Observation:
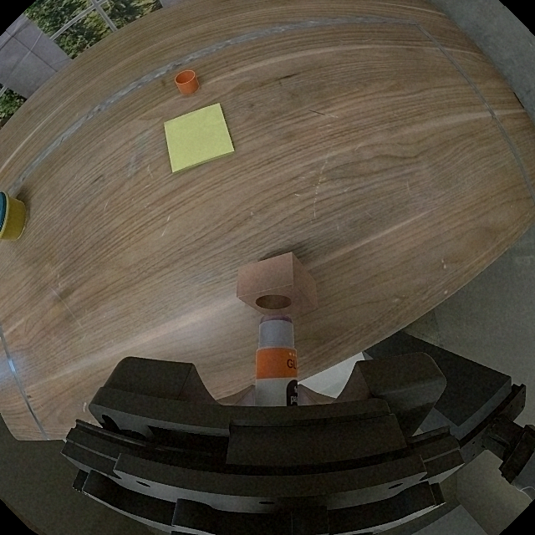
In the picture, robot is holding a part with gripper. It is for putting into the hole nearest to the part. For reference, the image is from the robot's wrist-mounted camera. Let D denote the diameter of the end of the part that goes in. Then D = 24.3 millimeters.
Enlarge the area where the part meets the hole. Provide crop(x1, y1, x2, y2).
crop(210, 270, 360, 420)
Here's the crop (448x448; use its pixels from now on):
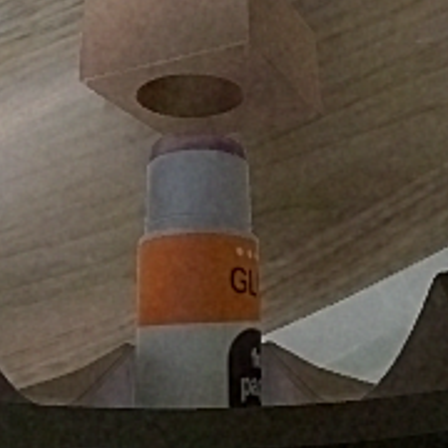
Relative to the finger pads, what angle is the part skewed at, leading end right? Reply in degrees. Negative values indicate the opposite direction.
0
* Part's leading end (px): (197, 146)
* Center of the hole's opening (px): (190, 97)
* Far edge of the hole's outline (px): (190, 117)
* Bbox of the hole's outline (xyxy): [135, 73, 244, 117]
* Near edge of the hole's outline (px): (189, 73)
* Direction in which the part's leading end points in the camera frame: [0.01, -0.83, 0.57]
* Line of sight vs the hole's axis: 66 degrees
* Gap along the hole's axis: 13.0 mm
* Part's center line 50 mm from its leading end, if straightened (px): (197, 354)
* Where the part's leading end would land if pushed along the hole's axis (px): (197, 97)
